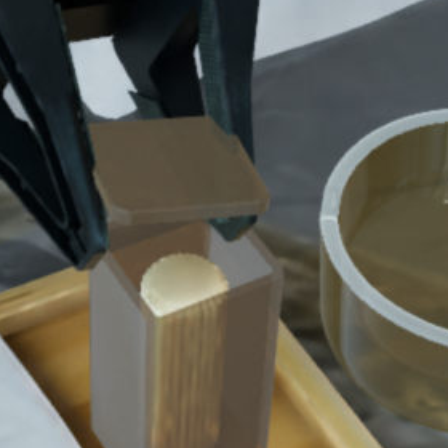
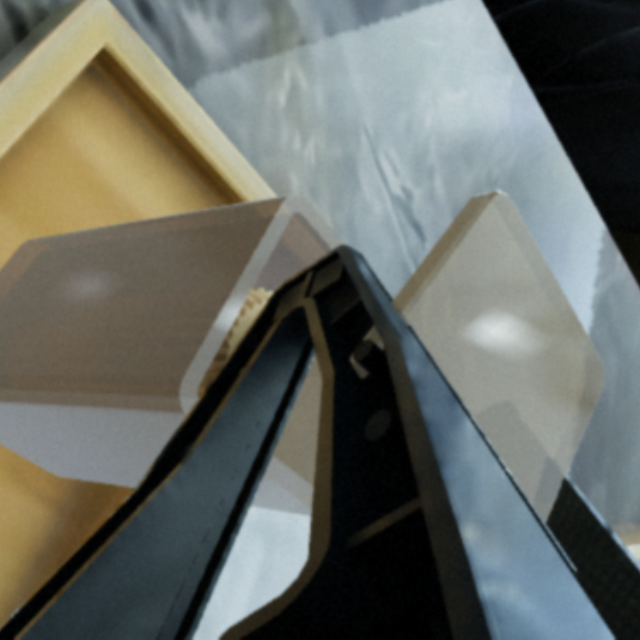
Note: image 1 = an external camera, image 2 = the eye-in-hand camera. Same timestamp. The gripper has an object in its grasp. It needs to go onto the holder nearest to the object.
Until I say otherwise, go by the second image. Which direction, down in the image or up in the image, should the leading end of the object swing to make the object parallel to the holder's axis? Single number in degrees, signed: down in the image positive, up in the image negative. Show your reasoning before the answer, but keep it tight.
Leading end at [488, 375]
10 mm back along its center line: [548, 375]
If it were straight, that would be at [554, 376]
The difference has a component of 0.6 px up in the image
At about 7.78 px/mm, that's 0.6 / 7.78 = 0.1 mm
Its back end leans asin(0.1 / 10) = 1° that way, so its leading end points down in the image
Answer: -1
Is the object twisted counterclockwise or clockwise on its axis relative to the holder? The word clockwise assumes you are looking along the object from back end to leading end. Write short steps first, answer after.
Across its leading end, its midline runs from [421, 492] to [539, 284]
Matched to the holder, that would run from [440, 510] to [526, 265]
So it's rolled about 13° clockwise
Answer: Clockwise
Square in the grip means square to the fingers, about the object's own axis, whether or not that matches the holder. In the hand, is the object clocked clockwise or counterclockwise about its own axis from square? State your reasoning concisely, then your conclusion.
Across its leading end, its midline runs from [421, 492] to [539, 284]
Square in the fingers, that would run from [439, 510] to [527, 266]
So it's rolled about 12° clockwise
Answer: Clockwise
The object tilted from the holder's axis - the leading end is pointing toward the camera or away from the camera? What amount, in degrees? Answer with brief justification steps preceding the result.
If it were straight, the object would be seen about 62° from end-on
It's seen about 52° from end-on
Its back end leans 62 - 52 = 10° toward the camera, so its leading end points away from the camera
Answer: Away, 10°
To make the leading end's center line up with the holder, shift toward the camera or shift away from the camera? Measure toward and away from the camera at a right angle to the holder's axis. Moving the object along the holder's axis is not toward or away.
Toward
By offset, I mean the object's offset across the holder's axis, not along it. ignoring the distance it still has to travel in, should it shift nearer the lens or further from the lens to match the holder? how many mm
nearer the lens, 3.6 mm
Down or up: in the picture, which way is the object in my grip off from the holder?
down
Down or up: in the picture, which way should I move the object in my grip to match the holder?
up
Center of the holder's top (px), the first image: [184, 252]
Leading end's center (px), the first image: [171, 174]
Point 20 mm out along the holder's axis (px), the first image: [186, 195]
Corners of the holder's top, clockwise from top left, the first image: [80, 230], [214, 182], [291, 275], [152, 329]
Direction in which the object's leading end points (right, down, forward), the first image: [-0.10, 0.81, 0.57]
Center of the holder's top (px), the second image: [315, 356]
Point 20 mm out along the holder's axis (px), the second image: [420, 356]
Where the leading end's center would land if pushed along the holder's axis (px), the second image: [330, 373]
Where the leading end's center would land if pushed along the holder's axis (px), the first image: [169, 257]
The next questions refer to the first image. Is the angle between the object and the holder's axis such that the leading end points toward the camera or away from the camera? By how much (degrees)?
Toward, 9°
